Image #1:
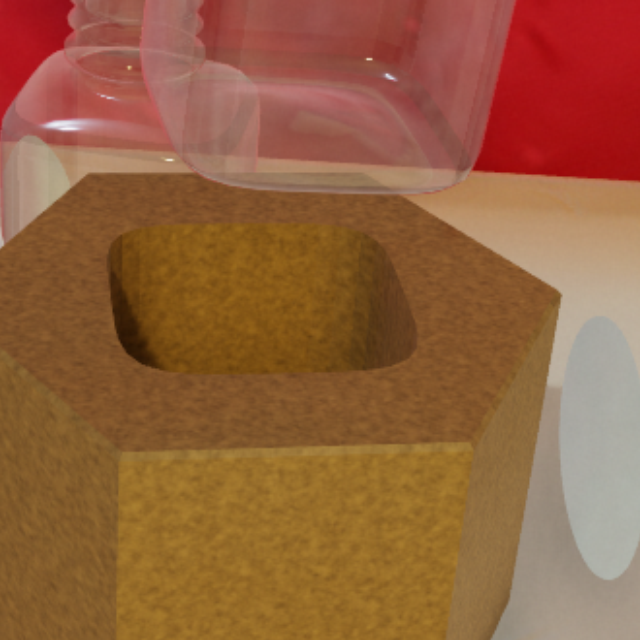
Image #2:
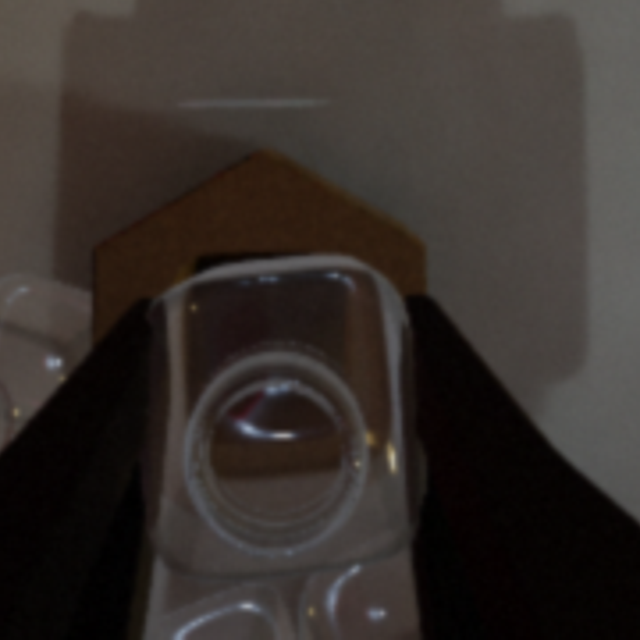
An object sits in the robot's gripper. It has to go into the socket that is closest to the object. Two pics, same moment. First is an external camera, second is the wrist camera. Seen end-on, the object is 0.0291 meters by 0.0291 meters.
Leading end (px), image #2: (286, 361)
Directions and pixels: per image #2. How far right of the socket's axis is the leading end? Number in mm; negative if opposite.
5
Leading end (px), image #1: (300, 132)
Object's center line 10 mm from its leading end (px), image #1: (317, 31)
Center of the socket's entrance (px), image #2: (259, 346)
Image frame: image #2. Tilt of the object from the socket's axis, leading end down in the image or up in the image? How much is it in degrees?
Down, 5 degrees
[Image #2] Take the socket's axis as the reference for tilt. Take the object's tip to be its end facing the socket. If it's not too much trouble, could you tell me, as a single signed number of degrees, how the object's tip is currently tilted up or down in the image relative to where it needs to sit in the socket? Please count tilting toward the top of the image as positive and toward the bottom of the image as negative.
-5°
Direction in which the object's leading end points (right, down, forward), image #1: [-0.17, 0.82, 0.55]
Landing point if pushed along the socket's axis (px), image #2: (290, 333)
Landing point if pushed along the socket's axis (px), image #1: (286, 318)
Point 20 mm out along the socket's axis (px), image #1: (271, 112)
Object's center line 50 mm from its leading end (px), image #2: (277, 440)
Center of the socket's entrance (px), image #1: (259, 293)
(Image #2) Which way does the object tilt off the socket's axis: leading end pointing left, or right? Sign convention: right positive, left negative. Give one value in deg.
-1
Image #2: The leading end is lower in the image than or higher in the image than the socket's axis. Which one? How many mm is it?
Higher, 2 mm
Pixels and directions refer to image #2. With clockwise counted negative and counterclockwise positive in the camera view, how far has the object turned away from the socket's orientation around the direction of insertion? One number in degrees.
+5°
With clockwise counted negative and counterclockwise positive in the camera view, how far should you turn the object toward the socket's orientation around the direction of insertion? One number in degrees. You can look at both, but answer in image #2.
-5°
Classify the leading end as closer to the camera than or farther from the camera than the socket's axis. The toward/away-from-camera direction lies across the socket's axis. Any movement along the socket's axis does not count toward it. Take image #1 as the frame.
Closer
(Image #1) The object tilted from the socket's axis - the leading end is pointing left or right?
Left
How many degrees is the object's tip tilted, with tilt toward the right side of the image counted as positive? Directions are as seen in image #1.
-5°
